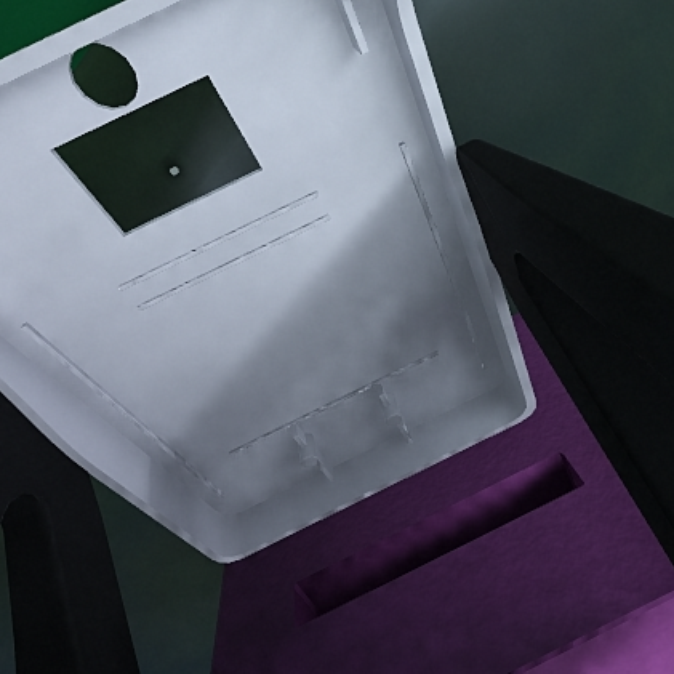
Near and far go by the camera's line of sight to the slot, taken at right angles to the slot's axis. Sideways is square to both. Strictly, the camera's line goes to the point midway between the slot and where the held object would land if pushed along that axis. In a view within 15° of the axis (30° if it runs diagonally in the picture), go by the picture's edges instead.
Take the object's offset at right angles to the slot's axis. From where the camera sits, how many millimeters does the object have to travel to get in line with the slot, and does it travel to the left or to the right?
3.1 mm, to the right
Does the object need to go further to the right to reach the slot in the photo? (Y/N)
Y
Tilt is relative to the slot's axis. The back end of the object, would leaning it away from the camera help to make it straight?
Yes
